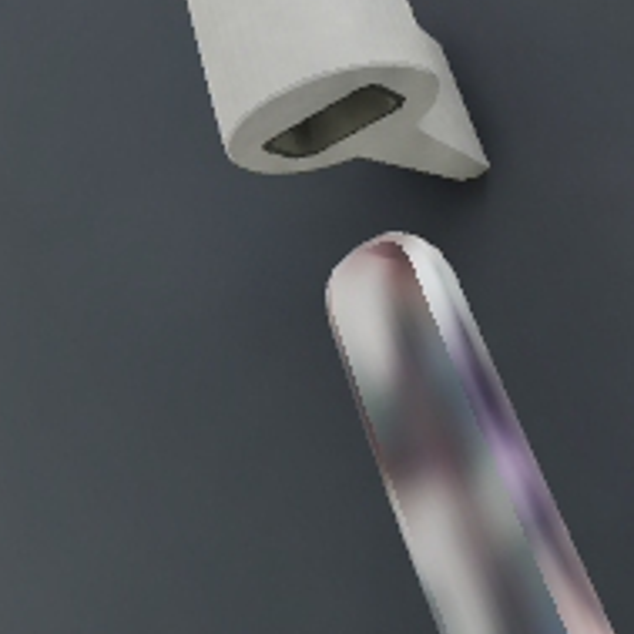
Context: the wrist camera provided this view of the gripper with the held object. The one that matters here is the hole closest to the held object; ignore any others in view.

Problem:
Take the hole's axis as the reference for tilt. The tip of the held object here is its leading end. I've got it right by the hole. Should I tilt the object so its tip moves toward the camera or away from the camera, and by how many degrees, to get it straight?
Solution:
Tip toward the camera, 19°
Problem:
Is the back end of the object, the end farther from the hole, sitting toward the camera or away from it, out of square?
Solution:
Toward the camera
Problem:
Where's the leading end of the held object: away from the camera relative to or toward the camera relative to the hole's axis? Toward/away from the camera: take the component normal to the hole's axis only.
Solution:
Toward
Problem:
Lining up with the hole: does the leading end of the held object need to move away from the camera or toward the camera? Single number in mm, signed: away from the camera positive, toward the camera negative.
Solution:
7.3
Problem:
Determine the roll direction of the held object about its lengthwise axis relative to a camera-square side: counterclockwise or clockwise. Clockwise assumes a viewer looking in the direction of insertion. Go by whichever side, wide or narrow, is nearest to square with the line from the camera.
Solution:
Counterclockwise
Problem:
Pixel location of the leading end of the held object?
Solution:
(374, 252)
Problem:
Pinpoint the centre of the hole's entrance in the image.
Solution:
(335, 124)
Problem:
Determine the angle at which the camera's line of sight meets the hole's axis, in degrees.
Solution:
67°
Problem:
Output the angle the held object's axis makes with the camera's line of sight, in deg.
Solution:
58°
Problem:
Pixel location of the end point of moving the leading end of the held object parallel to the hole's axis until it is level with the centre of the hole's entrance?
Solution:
(325, 108)
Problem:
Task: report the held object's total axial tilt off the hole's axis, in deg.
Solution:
19°
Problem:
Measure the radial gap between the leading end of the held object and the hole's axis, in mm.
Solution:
7.3 mm
